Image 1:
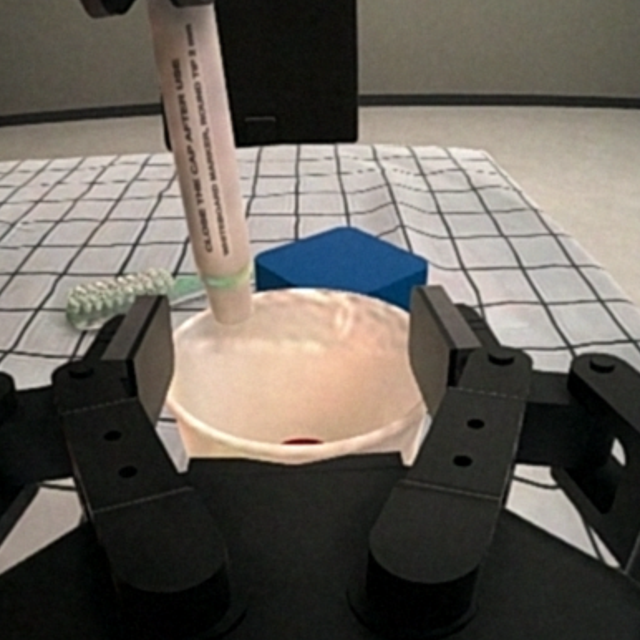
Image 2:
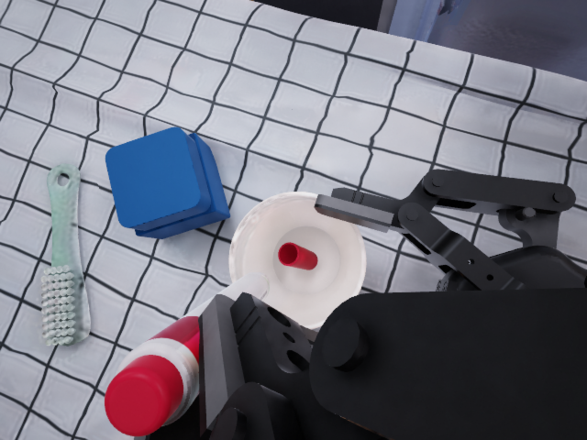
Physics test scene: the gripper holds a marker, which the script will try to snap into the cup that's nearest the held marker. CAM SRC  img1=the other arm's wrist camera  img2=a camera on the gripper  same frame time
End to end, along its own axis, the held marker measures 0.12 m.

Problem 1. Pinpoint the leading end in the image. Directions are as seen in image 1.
(233, 314)
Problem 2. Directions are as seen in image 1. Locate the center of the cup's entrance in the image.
(299, 355)
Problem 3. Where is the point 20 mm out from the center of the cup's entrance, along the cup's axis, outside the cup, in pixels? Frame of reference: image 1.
(298, 287)
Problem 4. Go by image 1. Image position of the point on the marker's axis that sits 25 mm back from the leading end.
(218, 233)
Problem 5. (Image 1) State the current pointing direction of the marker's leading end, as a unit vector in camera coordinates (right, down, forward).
[0.13, 0.89, 0.44]
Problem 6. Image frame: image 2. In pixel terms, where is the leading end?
(259, 282)
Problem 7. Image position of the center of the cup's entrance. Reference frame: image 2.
(295, 259)
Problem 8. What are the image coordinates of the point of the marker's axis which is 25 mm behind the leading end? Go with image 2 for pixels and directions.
(249, 291)
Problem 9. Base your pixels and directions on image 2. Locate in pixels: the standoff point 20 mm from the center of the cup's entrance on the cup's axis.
(291, 259)
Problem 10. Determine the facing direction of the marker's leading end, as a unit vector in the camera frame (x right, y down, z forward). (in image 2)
[0.06, 0.03, 1.00]
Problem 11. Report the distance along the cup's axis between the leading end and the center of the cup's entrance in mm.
4.7 mm
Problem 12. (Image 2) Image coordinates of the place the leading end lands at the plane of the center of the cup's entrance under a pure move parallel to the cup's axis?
(260, 282)
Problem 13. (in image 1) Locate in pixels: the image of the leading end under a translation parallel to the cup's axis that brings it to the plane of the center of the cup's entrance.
(234, 328)
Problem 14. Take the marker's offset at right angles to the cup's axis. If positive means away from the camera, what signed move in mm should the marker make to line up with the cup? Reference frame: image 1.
-14.9 mm
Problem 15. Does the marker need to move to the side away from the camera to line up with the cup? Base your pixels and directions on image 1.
No
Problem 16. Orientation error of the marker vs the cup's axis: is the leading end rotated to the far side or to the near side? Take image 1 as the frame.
Far side
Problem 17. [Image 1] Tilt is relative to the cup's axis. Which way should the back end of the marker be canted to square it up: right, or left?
It should be canted right.
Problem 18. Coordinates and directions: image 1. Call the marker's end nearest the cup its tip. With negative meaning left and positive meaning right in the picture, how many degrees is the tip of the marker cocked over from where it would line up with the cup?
5°
